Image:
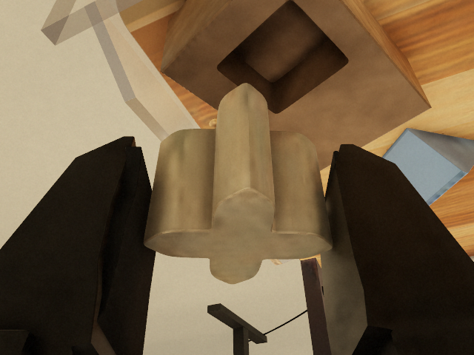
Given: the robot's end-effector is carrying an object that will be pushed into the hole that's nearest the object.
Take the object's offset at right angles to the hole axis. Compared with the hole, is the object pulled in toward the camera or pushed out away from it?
Pulled in
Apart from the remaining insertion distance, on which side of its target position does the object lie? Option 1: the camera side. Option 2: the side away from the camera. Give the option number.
1
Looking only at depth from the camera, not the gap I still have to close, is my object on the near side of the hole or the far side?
It's on the near side.
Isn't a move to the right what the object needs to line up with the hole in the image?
Yes
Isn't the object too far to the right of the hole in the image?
No
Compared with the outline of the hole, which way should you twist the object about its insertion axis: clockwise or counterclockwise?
Twist it counterclockwise.
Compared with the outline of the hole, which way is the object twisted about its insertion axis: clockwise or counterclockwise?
It's twisted clockwise.
